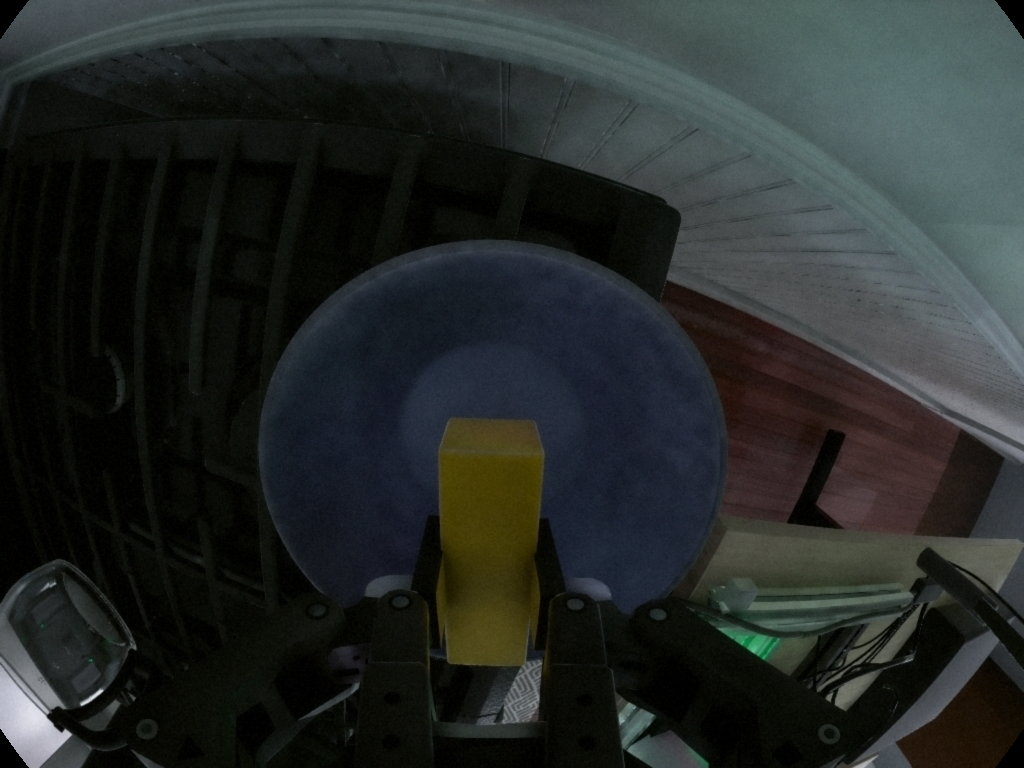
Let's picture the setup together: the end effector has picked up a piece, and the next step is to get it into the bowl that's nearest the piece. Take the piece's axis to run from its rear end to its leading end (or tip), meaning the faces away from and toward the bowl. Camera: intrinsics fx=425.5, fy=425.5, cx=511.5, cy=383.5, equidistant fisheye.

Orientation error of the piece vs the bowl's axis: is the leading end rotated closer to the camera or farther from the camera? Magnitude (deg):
Farther, 1°
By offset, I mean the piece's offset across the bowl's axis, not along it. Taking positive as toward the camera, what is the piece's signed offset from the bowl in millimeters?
-8.6 mm
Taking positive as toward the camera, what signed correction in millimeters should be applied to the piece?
+8.6 mm
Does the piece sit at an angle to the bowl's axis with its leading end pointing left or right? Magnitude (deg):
0°
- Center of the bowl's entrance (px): (489, 507)
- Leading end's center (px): (489, 531)
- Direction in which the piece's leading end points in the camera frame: [-0.03, -0.23, 0.97]
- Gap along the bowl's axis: 1.6 mm
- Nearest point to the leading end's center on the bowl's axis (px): (489, 509)
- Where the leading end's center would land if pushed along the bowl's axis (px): (489, 528)
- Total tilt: 1°
